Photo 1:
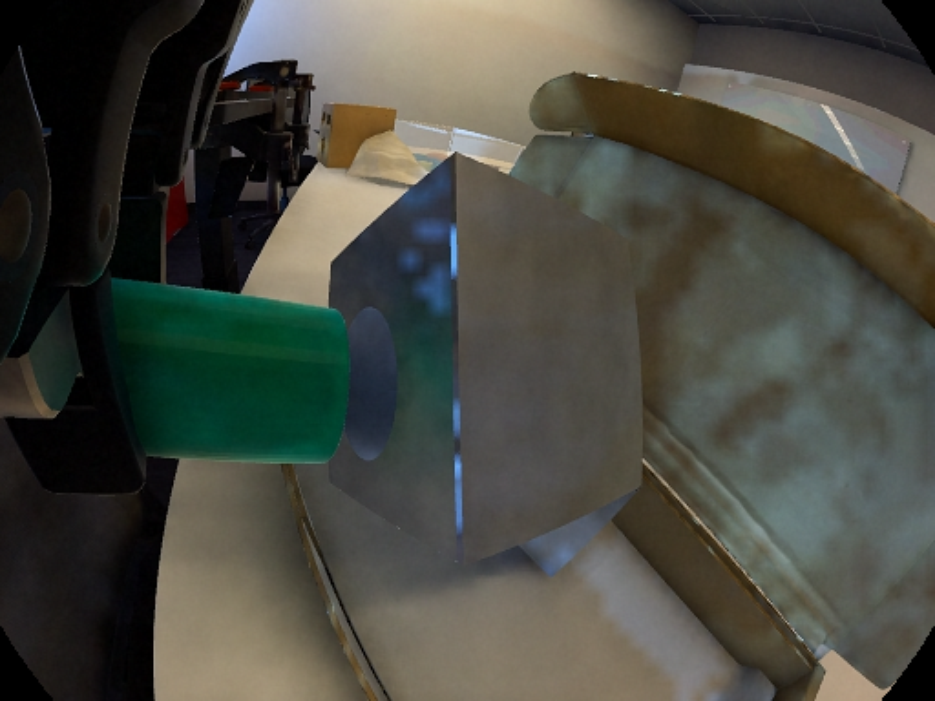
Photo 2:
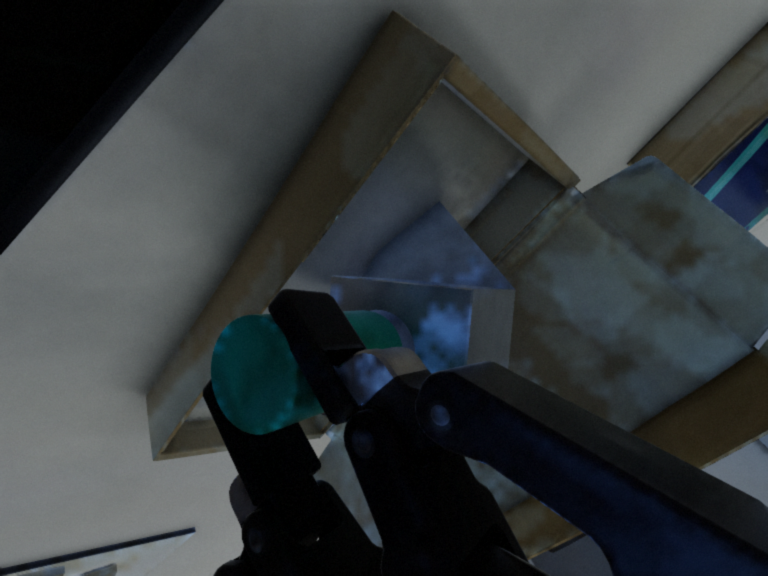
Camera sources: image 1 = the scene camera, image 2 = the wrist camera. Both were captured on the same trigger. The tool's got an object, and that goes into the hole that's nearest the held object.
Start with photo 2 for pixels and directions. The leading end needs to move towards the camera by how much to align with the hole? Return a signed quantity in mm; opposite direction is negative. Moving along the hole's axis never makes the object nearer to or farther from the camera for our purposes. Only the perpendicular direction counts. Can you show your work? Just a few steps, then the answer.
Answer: Photo 2: leading end at [366, 350], hole at [379, 349]
Photo 1: leading end at [325, 386], hole at [362, 384]
Let g be the gap along the axis, d the offset away from photo 2's camera, and s the offset downward in photo 2
s ≈ -0.7 mm
In photo 2 it looks 4.8 mm out along the axis: 0.55 g + 0.84 d = 4.8
In photo 1 it looks 7.7 mm out along the axis: 0.93 g - 0.14 d - 0.35 s = 7.7
Solving: g = 8.1 mm, d = 0.4 mm
So: 0.4
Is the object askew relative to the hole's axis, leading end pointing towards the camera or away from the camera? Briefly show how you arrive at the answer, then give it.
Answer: If it were straight, the object would be seen about 35° from end-on
It's seen about 31° from end-on
Its tail end leans 35 - 31 = 4° towards the camera, so its leading end points away from the camera
So: away
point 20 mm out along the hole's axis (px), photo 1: [269, 382]
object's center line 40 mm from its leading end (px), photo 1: [133, 366]
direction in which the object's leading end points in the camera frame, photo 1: [0.80, 0.11, 0.59]
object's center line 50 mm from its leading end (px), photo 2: [276, 370]
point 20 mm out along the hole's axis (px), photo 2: [349, 356]
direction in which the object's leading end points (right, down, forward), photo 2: [0.47, 0.02, 0.88]
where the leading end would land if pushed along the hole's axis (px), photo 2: [377, 348]
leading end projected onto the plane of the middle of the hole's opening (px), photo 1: [361, 386]
